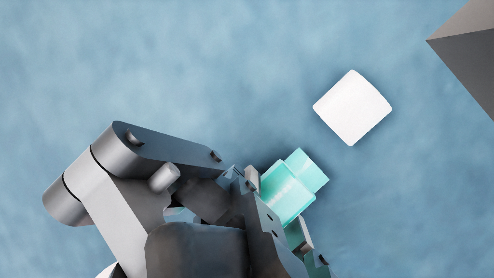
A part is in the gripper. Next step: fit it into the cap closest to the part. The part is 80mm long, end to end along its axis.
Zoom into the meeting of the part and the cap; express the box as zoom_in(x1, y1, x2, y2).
zoom_in(240, 60, 420, 240)
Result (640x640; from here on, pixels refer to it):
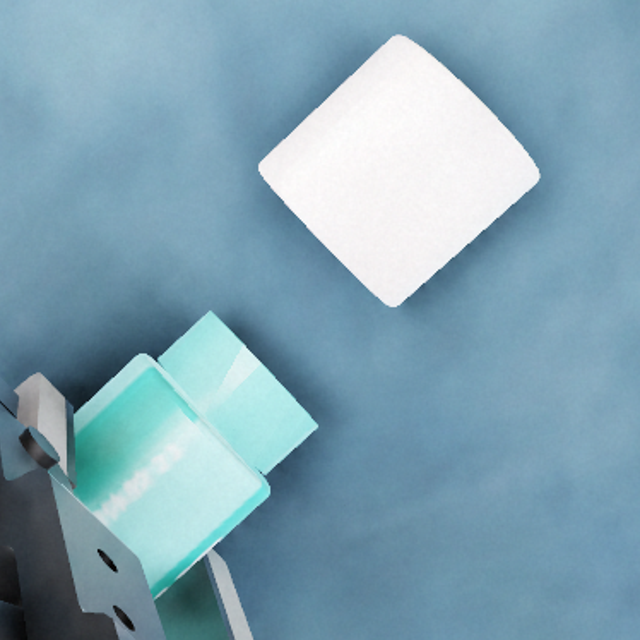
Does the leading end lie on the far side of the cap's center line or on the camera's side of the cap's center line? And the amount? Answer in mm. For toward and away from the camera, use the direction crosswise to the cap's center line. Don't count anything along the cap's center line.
Can't tell exactly from this view: probably between 6 mm to the camera's side and 14 mm to the far side. I'd look again from closer, or from another side.
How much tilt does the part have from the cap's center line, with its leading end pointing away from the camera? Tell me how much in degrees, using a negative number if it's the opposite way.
9
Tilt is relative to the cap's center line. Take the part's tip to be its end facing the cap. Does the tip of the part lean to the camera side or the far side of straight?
It leans to the far side, by 9°.
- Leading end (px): [264, 367]
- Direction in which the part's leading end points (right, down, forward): [0.72, -0.69, -0.08]
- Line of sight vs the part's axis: 89°
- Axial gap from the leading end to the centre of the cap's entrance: 17 mm
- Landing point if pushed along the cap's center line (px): [362, 278]
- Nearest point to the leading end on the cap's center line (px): [226, 326]
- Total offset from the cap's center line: 7 mm
